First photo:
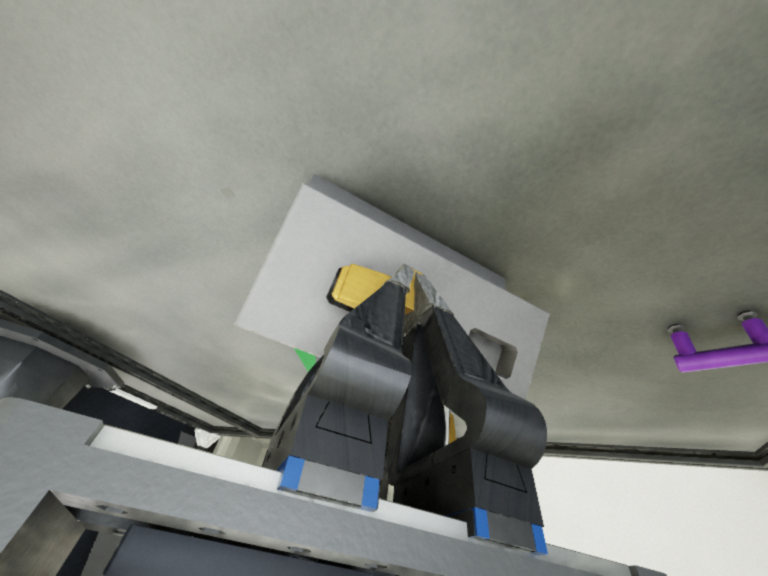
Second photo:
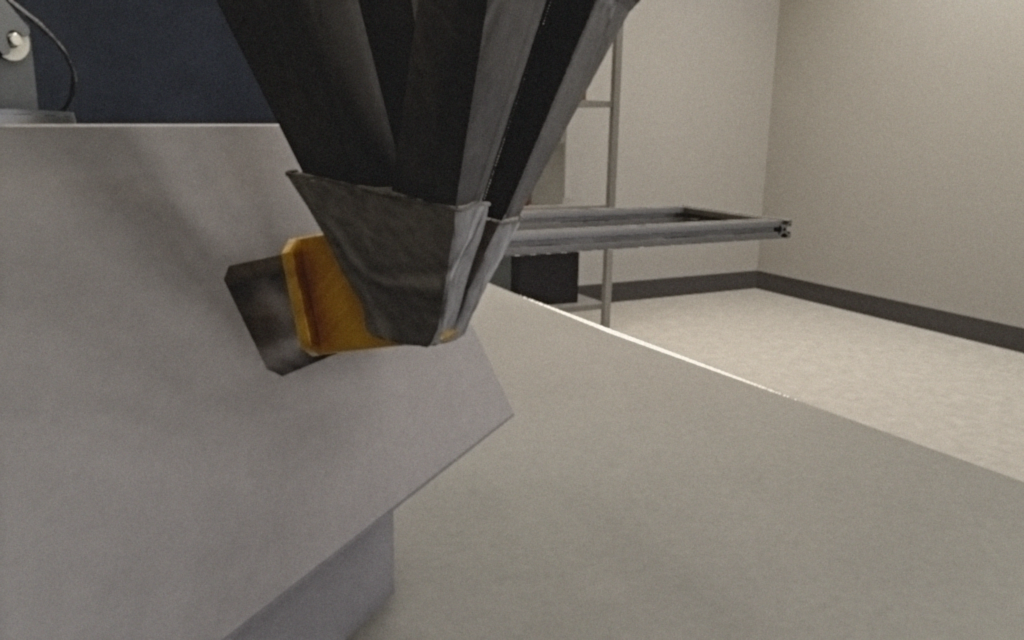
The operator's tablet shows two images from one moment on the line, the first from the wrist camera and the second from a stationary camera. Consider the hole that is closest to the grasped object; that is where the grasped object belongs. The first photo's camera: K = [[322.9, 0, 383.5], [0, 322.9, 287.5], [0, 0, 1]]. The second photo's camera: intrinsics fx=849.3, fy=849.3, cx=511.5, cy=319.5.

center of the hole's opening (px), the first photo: x=364, y=297
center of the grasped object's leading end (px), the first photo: x=369, y=295
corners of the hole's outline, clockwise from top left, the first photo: x=340, y=264, x=401, y=293, x=388, y=328, x=324, y=301
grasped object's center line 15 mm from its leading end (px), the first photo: x=382, y=283
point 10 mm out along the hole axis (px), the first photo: x=371, y=296
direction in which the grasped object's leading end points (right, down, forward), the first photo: [-0.39, 0.35, 0.85]
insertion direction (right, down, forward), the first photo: [-0.34, 0.07, 0.94]
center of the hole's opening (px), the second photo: x=313, y=303
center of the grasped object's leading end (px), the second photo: x=348, y=284
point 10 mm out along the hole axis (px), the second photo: x=356, y=279
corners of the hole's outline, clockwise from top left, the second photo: x=218, y=268, x=346, y=240, x=389, y=331, x=272, y=380
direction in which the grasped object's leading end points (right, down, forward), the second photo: [-0.92, 0.11, 0.38]
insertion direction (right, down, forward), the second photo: [-0.81, 0.38, 0.44]
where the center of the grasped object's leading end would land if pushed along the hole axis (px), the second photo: x=313, y=303
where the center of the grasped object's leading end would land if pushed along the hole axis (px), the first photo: x=364, y=296

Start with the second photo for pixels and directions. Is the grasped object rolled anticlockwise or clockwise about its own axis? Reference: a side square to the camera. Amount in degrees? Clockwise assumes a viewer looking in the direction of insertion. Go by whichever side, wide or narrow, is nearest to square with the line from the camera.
anticlockwise, 4°

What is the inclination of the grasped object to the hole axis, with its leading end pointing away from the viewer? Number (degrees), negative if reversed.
-1

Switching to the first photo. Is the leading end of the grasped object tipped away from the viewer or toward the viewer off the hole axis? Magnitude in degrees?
toward, 7°
